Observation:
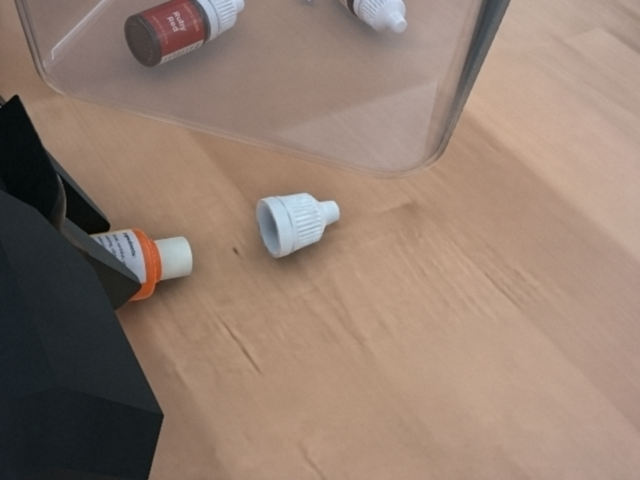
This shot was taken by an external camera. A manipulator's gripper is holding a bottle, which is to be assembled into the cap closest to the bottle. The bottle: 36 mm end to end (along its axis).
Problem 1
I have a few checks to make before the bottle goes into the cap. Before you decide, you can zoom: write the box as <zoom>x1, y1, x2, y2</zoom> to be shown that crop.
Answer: <zoom>120, 170, 340, 390</zoom>
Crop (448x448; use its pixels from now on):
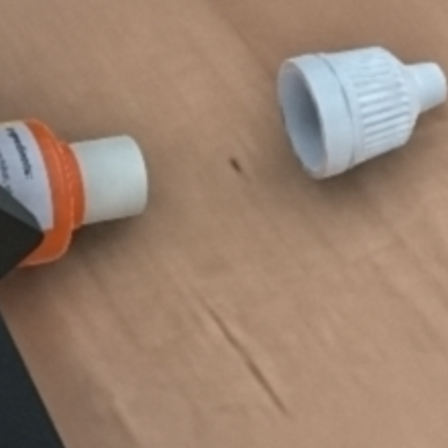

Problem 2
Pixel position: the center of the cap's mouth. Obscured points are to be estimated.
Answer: (301, 120)

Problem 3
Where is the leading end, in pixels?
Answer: (131, 174)

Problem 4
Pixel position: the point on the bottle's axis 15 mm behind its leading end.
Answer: (23, 192)

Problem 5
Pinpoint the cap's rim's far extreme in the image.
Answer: (286, 124)

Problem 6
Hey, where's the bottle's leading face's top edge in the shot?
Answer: (124, 135)

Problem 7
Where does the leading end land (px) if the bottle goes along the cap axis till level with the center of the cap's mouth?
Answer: (296, 129)

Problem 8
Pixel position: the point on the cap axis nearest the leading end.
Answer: (134, 166)

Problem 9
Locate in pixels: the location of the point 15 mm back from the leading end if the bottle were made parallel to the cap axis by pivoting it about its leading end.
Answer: (22, 205)

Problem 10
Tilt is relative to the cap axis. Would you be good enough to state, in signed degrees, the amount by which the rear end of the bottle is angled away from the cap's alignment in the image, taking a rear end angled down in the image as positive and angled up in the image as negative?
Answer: -5.8°

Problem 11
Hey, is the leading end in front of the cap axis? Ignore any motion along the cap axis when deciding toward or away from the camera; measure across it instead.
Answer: no

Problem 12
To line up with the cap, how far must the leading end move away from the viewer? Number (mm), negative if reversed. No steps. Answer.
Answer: -3.4

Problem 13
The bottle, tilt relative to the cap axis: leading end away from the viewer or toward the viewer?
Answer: away

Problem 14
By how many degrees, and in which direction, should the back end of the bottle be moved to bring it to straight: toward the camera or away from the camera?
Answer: 8.7°, away from the camera
